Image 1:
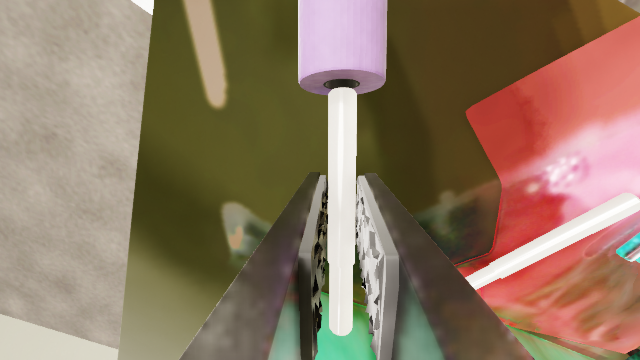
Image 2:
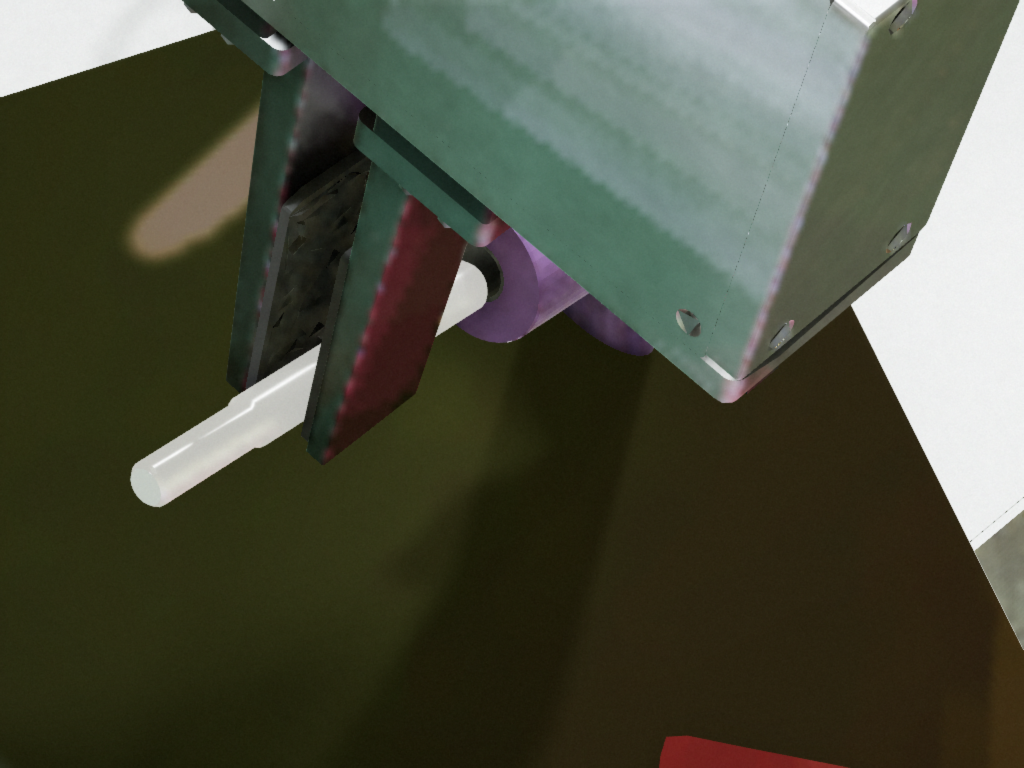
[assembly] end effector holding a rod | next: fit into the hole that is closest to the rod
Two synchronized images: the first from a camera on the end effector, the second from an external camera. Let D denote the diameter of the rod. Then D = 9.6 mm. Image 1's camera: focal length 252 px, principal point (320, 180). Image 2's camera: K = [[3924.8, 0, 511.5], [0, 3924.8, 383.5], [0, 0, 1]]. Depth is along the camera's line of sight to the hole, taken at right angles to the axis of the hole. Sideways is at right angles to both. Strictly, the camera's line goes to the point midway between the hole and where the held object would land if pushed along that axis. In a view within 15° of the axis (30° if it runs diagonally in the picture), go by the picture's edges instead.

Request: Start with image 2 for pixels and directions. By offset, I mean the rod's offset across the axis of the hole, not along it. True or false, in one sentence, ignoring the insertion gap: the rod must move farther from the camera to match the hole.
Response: False, it must not move farther from the camera.
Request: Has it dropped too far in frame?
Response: Yes
